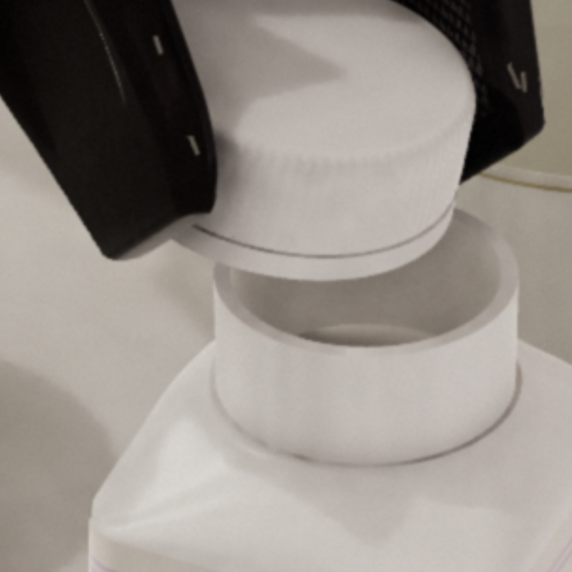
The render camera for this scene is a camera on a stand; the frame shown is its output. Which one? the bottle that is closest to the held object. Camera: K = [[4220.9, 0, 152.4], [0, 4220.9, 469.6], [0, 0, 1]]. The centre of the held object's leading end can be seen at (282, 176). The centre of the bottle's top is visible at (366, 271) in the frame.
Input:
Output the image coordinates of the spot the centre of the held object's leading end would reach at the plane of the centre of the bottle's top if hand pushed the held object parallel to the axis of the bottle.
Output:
(283, 238)
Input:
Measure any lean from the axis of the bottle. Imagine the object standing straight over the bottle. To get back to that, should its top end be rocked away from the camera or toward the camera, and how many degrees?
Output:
Away from the camera, 3.2 degrees.
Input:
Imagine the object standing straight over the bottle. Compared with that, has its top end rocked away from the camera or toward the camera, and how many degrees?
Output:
Toward the camera, 3.2 degrees.
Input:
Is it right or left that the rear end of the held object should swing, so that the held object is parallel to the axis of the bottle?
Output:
left
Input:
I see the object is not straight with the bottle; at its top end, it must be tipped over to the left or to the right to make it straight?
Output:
It must be tipped to the left.
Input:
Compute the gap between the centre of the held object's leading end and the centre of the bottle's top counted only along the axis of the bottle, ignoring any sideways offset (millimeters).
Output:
9 mm
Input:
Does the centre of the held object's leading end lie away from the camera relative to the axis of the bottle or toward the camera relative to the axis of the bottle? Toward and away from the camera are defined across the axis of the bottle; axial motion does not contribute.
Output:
away
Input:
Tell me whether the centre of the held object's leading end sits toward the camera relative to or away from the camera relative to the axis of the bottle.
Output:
away
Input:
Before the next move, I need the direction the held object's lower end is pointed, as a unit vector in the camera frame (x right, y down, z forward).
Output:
[-0.14, 0.77, 0.62]
